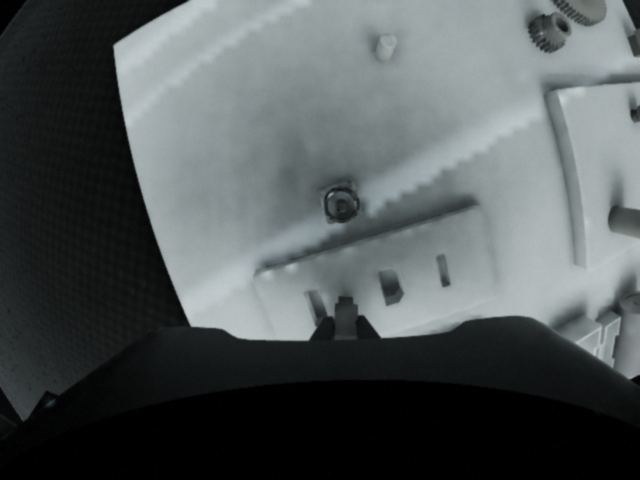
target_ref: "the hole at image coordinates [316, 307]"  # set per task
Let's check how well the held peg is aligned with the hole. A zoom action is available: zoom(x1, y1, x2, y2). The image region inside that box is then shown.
zoom(290, 230, 430, 370)
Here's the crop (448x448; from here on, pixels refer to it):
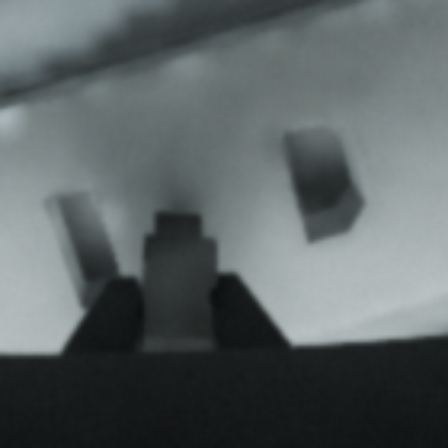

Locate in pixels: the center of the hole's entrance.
(86, 249)

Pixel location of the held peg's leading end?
(172, 266)

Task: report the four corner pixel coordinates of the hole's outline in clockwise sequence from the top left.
(41, 197), (90, 184), (128, 298), (81, 310)

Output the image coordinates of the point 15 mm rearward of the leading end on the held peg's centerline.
(175, 322)

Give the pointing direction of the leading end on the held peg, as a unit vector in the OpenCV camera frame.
[0.05, -0.30, 0.95]

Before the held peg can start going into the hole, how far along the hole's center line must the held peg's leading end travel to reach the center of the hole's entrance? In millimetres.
1.5 mm

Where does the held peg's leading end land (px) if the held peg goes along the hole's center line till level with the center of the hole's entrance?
(172, 262)

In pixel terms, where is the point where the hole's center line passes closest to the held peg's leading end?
(85, 253)

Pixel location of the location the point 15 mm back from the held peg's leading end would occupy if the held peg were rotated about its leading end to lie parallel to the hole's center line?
(175, 311)

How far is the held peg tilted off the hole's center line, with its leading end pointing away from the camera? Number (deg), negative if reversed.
-7

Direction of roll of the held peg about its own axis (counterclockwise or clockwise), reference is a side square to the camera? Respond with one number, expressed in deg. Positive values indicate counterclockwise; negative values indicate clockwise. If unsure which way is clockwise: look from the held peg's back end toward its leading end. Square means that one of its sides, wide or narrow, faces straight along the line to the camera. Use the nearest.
-7

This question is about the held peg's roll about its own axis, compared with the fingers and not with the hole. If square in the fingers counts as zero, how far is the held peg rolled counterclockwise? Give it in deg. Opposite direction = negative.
-6

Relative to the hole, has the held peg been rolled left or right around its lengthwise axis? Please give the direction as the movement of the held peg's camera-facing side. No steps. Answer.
Right

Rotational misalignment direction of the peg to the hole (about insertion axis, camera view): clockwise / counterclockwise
clockwise

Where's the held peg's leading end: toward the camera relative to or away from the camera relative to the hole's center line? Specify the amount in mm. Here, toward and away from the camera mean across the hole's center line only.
1.8 mm away

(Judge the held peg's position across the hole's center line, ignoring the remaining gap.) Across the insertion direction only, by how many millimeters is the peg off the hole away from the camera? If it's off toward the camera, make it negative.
+1.8 mm

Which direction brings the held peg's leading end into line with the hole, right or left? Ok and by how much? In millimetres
13.1 mm left

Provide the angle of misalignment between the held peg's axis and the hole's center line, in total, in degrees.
7
